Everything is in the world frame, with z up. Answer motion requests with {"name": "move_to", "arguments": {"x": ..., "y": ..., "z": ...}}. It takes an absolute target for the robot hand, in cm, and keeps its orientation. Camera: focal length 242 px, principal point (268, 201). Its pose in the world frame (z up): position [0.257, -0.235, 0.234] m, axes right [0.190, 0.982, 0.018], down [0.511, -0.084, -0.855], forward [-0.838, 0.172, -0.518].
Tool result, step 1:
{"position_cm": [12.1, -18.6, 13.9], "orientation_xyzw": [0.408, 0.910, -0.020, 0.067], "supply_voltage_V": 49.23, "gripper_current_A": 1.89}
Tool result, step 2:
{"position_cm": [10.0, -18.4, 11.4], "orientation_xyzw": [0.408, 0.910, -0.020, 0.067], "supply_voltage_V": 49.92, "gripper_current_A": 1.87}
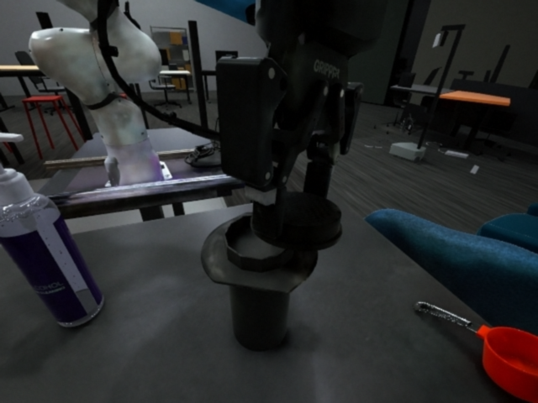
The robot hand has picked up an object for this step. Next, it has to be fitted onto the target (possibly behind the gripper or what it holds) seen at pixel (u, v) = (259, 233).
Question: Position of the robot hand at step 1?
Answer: [12.1, -18.6, 13.9]
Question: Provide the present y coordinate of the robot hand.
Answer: -18.4 cm
